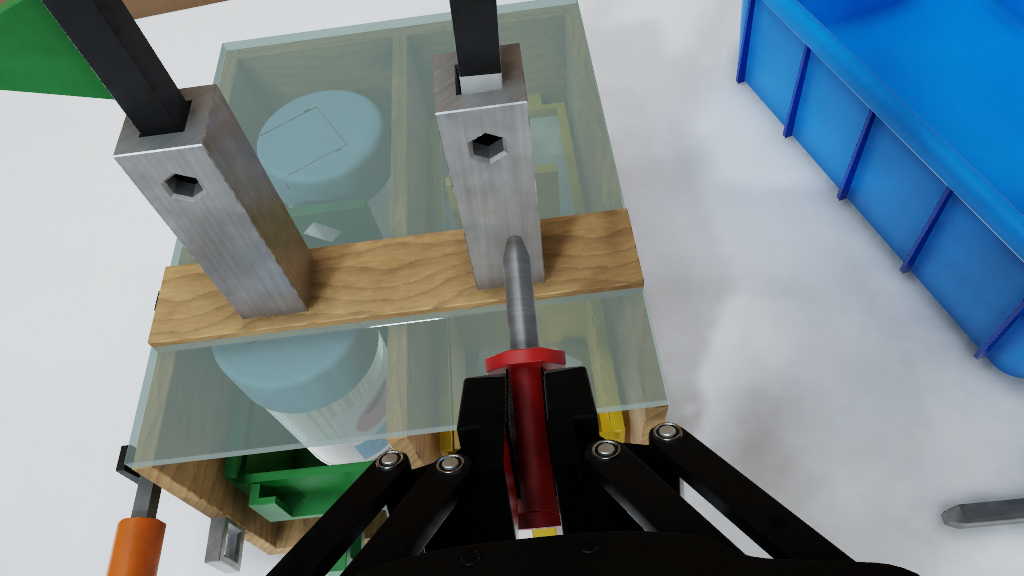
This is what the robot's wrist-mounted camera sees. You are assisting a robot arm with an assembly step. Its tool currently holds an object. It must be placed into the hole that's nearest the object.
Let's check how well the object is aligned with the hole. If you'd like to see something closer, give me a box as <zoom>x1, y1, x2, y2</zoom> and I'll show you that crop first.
<zoom>360, 60, 680, 380</zoom>
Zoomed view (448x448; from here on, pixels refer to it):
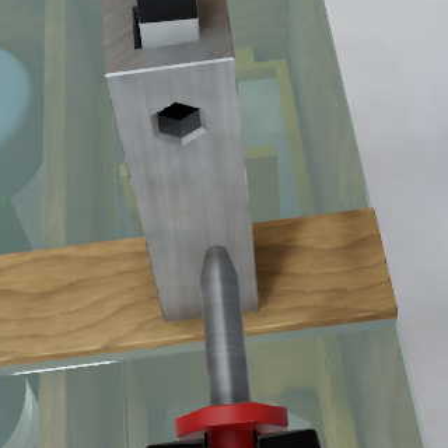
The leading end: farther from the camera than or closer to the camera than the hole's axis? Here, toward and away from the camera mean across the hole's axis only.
Farther
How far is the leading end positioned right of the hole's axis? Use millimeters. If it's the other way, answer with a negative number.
4
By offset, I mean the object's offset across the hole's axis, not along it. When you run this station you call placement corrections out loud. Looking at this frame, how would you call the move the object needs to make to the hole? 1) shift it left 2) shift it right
1
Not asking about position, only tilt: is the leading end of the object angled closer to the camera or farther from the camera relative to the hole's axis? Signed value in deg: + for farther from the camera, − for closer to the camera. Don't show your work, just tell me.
-14.1
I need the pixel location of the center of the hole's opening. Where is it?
(179, 123)
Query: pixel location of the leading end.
(216, 248)
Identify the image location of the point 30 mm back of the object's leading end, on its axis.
(233, 437)
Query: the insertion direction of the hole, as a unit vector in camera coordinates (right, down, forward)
[-0.08, -0.82, 0.56]
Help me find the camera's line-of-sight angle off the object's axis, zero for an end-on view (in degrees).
65.9°
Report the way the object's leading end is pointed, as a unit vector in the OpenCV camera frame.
[-0.08, -0.94, 0.34]
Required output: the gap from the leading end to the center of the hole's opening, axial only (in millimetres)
20 mm
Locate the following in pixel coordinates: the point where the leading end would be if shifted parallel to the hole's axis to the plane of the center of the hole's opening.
(205, 153)
